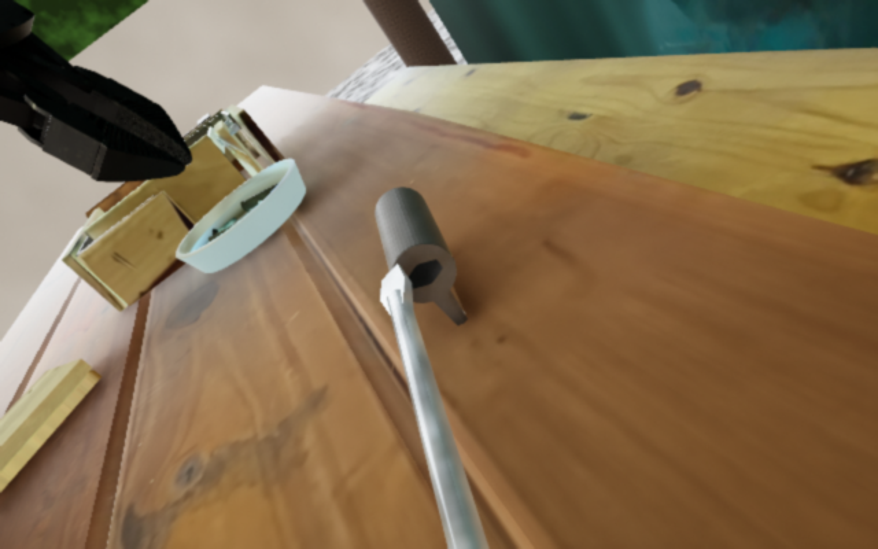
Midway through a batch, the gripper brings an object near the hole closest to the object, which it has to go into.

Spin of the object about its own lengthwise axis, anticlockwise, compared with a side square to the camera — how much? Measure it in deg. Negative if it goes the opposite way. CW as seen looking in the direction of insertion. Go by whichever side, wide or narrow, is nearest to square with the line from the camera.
33
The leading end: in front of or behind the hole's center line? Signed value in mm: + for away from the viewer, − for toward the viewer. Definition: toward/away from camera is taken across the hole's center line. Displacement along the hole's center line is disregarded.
-4
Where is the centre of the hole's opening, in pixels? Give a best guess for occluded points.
[424, 274]
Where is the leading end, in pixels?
[390, 273]
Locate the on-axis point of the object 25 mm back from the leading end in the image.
[402, 314]
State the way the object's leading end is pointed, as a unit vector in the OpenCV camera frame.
[-0.19, -0.42, 0.89]
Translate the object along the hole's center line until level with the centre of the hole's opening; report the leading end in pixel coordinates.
[390, 270]
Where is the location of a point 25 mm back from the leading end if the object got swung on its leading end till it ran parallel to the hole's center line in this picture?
[401, 314]
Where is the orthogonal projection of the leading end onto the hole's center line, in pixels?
[425, 276]
